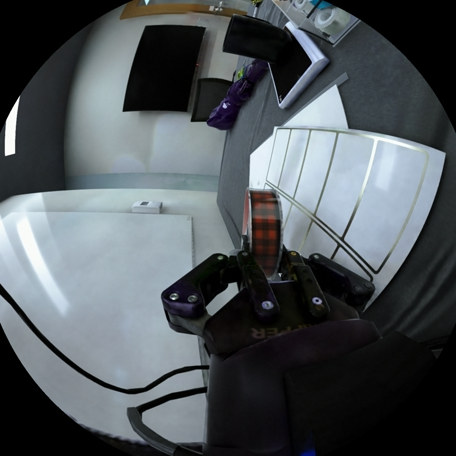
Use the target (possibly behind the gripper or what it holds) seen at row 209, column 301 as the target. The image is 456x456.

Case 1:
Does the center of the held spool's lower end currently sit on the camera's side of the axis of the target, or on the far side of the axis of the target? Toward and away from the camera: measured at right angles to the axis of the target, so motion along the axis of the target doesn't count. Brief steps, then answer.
Leading end at (270, 234), target at (301, 209)
Gap along the axis ≈ 50.6 mm
Pushed straight on, it lands at (306, 235)
Its miss has a component of 6.6 px towards the camera
Scale that way ≈ 0.49 px/mm
Offset = 6.6 / 0.49 = 13.5 mm
So: Camera's side
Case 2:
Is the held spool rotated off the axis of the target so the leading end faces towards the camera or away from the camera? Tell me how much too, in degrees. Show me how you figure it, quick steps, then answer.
If it were straight, the held spool would be seen about 62° from end-on
It's seen about 77° from end-on
Its tail end leans 77 - 62 = 15° away from the camera, so its leading end points towards the camera
So: Towards, 15°
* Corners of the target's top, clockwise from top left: (273, 126), (445, 152), (319, 352), (251, 227)
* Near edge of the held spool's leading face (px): (284, 241)
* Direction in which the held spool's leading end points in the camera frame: [1.00, 0.03, -0.02]
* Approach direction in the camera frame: [0.97, 0.04, 0.24]
